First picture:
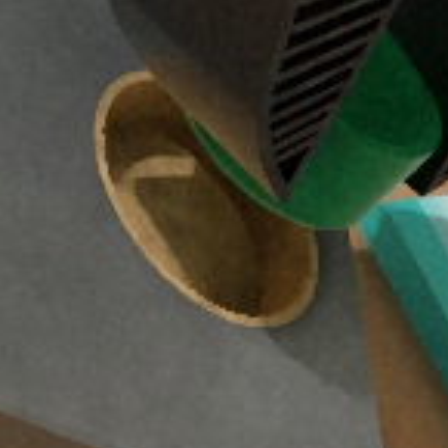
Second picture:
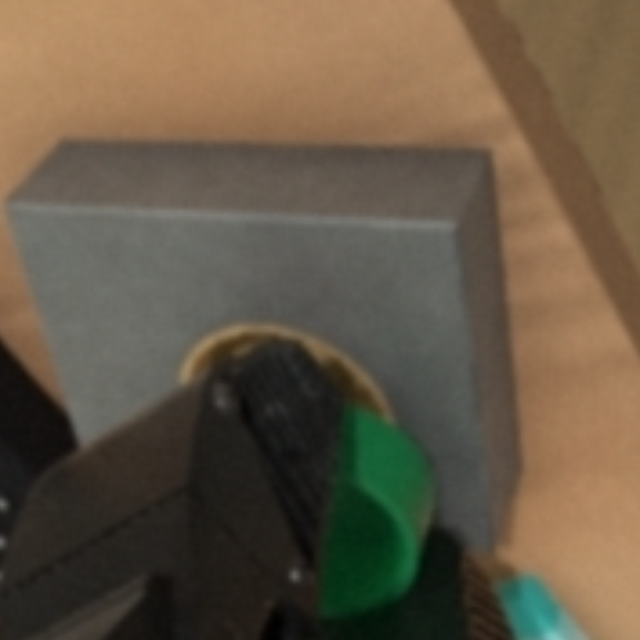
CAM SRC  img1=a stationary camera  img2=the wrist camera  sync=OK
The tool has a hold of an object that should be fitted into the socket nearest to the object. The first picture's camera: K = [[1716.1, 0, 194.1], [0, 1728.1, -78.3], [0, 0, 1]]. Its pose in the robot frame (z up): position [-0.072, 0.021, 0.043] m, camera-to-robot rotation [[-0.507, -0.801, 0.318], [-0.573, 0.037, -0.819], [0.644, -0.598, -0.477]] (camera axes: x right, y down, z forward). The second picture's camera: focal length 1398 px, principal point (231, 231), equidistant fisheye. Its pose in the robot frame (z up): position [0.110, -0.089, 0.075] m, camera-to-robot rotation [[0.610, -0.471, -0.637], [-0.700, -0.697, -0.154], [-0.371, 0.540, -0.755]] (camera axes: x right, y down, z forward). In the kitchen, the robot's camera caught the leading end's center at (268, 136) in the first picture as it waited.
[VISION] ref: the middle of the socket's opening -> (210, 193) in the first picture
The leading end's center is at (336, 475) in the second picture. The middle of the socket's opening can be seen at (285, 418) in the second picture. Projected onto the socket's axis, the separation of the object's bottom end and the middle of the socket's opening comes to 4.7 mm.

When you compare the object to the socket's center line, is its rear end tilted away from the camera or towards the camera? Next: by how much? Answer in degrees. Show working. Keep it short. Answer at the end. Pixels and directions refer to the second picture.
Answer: Leading end at (336, 475)
10 mm back along its center line: (320, 519)
If it were straight, that would be at (314, 521)
The difference has a component of 4.0 px towards the camera
At about 4.47 px/mm, that's 4.0 / 4.47 = 0.9 mm
Its rear end leans asin(0.9 / 10) = 5° that way, so its leading end points away from the camera
=> 5° towards

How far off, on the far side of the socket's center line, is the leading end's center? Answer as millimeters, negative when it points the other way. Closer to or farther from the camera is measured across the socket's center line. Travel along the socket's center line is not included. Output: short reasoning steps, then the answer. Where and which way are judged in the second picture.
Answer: The second picture: leading end at (336, 475), socket at (285, 418)
The first picture: leading end at (268, 136), socket at (210, 193)
Let g be the gap along the axis, d the offset away from the second picture's camera, and s the offset to the right in the second picture
s ≈ 10.8 mm
In the second picture it looks 4.0 mm out along the axis: 0.72 g + 0.69 d - 0.02 s = 4.0
In the first picture it looks -0.9 mm across the axis (down is positive): 0.98 d - 0.19 s = -0.9
Solving: g = 4.7 mm, d = 1.2 mm
=> 1.2
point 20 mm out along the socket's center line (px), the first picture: (323, 101)
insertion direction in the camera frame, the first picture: [-0.64, 0.60, 0.48]
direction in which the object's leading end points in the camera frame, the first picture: [-0.60, 0.68, 0.42]
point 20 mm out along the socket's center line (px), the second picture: (237, 507)
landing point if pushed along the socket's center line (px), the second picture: (346, 454)
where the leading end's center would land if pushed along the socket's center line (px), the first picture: (243, 157)

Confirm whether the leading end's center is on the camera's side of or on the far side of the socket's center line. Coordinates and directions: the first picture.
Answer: far side

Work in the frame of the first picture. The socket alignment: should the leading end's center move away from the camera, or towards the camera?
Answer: towards
